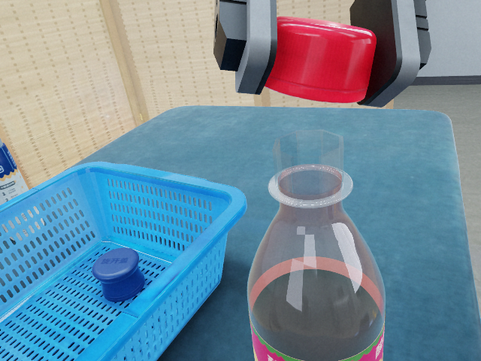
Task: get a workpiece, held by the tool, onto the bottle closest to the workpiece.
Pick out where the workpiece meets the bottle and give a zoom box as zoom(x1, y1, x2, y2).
zoom(181, 0, 481, 300)
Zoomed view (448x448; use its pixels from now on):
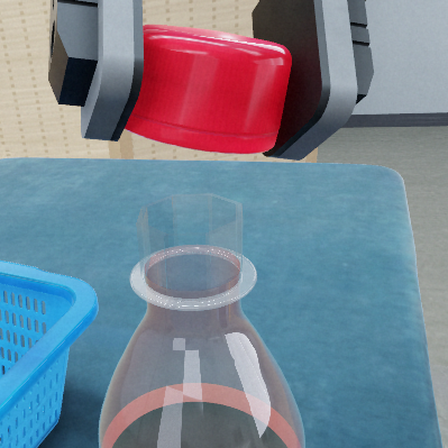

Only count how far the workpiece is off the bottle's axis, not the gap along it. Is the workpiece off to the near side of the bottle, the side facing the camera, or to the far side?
near

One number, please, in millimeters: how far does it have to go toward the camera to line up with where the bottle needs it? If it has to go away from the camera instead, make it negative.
-13.1 mm

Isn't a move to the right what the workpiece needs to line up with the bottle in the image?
No

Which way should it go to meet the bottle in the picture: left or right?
Left

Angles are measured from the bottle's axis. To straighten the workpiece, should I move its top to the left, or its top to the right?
Top to the left

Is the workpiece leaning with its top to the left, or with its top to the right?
Top to the right

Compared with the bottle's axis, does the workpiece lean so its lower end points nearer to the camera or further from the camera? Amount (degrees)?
nearer, 4 degrees
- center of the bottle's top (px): (189, 213)
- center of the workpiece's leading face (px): (192, 130)
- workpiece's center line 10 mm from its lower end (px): (204, 78)
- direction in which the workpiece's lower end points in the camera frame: [-0.13, 0.88, 0.46]
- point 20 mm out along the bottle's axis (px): (186, 130)
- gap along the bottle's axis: 23.5 mm
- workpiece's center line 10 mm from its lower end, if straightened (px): (190, 78)
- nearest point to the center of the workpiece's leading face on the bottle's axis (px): (186, 115)
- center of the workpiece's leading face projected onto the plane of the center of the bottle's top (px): (195, 237)
